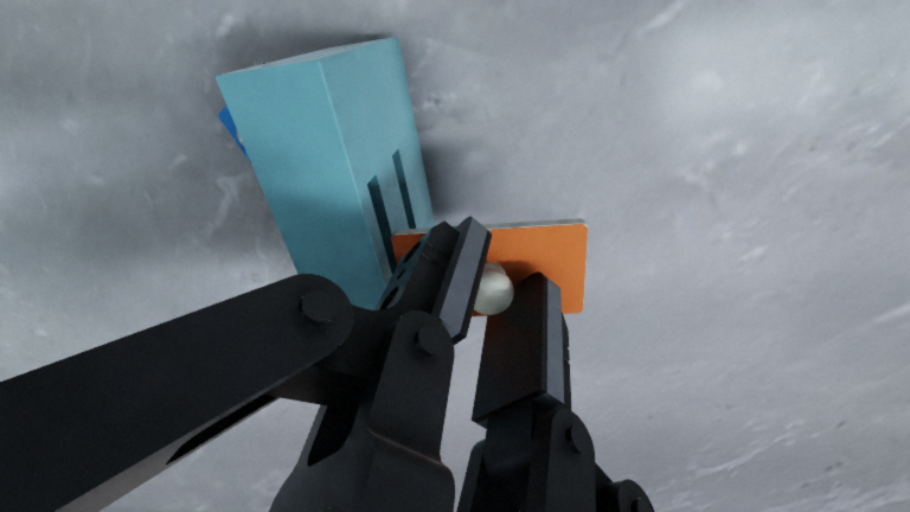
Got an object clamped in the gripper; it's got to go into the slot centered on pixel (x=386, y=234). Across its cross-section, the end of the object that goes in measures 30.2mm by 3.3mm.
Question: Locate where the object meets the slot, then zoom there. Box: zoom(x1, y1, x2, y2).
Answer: zoom(300, 122, 690, 512)
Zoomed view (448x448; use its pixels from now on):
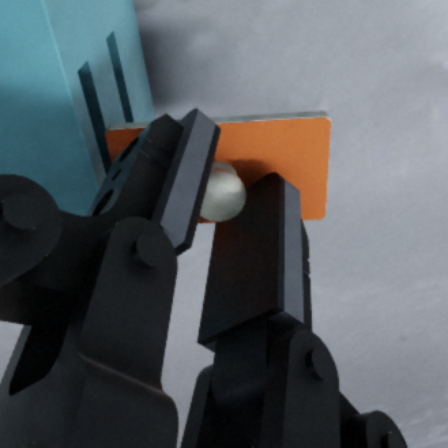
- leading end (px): (116, 177)
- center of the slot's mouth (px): (99, 128)
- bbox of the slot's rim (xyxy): [77, 59, 117, 191]
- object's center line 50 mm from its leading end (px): (314, 168)
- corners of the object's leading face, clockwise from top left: (106, 123), (127, 217), (125, 225), (103, 130)
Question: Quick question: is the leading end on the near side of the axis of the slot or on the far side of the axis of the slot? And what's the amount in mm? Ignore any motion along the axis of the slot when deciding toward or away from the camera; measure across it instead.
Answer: far side, 2.0 mm
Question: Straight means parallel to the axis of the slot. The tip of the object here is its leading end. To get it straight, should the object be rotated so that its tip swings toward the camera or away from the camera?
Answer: Away from the camera
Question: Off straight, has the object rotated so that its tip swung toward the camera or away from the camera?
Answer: Toward the camera
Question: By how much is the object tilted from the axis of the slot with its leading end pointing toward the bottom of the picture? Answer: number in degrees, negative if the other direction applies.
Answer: 0
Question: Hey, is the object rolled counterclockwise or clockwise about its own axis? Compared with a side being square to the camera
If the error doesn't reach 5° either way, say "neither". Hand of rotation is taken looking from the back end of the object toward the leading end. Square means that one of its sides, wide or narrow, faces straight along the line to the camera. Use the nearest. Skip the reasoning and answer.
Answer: counterclockwise
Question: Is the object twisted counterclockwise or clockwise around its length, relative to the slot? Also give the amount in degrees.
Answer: 0°
